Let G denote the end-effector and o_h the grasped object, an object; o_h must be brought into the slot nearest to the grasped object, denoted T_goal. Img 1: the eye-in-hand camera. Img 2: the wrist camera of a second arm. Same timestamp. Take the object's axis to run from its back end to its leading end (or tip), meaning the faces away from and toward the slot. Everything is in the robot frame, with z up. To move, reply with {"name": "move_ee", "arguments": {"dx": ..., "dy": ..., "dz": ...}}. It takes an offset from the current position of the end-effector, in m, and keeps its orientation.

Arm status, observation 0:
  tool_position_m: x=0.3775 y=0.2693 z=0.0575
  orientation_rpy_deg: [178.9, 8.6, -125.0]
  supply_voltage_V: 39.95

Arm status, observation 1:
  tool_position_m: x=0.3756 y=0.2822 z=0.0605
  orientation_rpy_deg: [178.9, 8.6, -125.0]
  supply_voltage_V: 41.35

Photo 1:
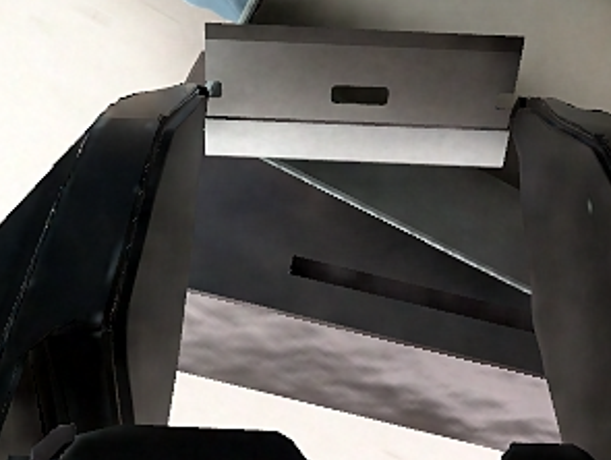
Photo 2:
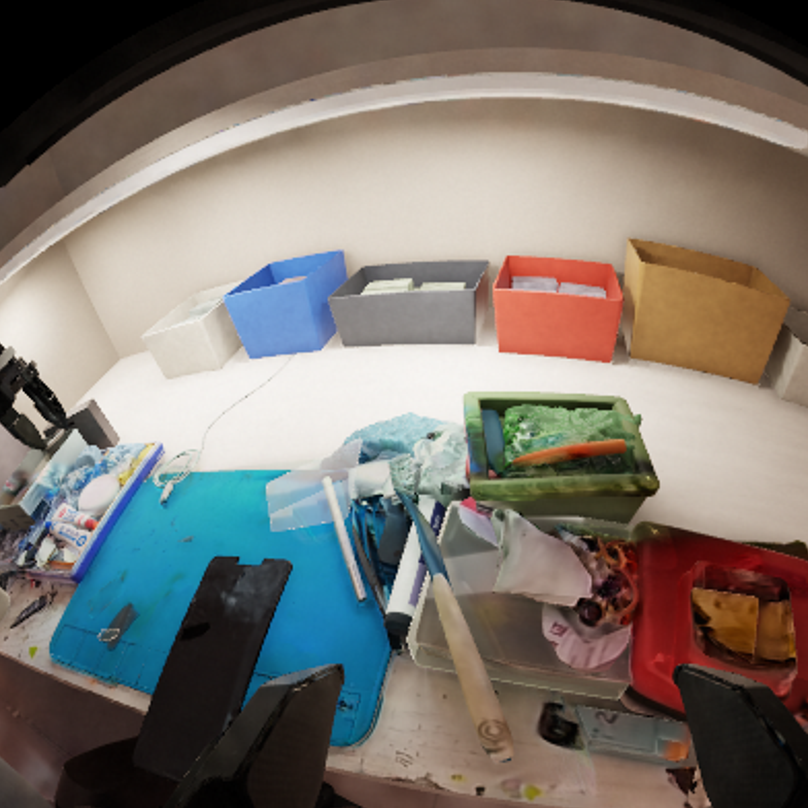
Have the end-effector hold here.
{"name": "move_ee", "arguments": {"dx": 0.0000, "dy": 0.0000, "dz": 0.0000}}

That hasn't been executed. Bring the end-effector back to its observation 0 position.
{"name": "move_ee", "arguments": {"dx": 0.0019, "dy": -0.0129, "dz": -0.0030}}
